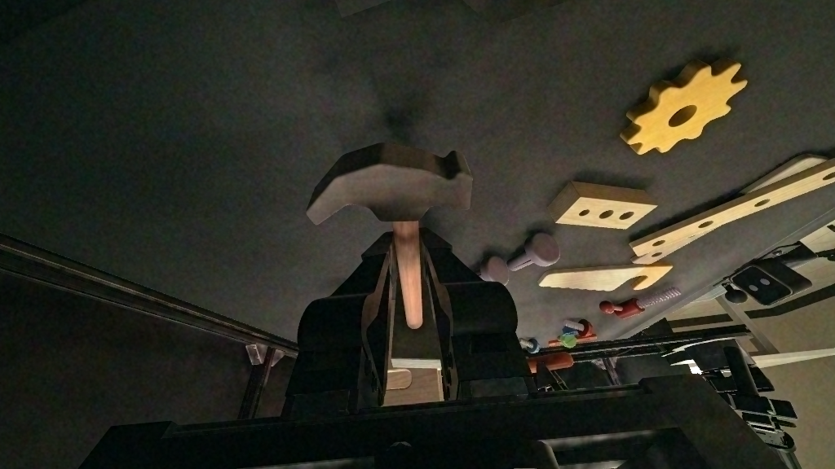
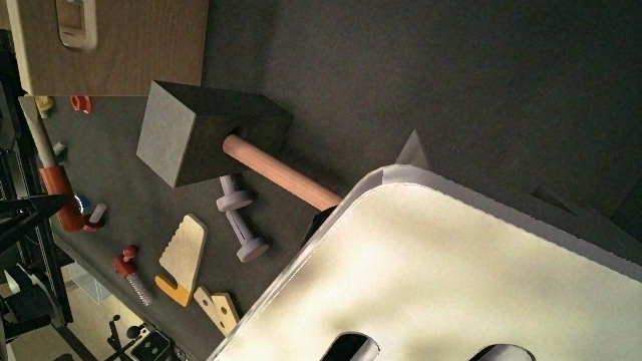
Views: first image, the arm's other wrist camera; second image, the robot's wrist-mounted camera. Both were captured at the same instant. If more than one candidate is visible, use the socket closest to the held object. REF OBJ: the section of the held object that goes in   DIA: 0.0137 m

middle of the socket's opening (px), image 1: (413, 313)
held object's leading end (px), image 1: (414, 321)
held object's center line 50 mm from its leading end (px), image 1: (411, 291)
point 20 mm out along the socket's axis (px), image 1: (413, 304)
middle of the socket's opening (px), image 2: (235, 137)
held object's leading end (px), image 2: (228, 142)
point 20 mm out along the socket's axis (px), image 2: (256, 153)
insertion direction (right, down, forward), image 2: [-0.78, -0.58, 0.26]
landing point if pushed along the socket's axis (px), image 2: (225, 139)
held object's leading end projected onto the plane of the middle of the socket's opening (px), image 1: (414, 322)

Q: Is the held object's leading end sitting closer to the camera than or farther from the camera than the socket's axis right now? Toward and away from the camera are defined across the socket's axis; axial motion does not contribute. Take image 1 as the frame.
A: closer

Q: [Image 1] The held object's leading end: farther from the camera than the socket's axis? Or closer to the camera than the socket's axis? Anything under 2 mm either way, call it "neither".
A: closer

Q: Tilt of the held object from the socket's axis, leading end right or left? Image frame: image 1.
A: right

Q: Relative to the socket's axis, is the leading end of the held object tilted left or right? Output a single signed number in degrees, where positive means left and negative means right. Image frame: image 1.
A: -4

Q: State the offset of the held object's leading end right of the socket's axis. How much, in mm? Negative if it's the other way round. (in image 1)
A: 1.9

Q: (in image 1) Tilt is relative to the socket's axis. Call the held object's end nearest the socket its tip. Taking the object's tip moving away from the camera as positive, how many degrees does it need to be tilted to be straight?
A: 6°

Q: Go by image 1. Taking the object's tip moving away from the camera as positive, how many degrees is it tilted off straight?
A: -6°

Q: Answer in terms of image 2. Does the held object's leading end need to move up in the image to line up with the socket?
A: yes

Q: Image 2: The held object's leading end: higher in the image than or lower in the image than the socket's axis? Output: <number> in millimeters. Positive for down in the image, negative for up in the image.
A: 5.6
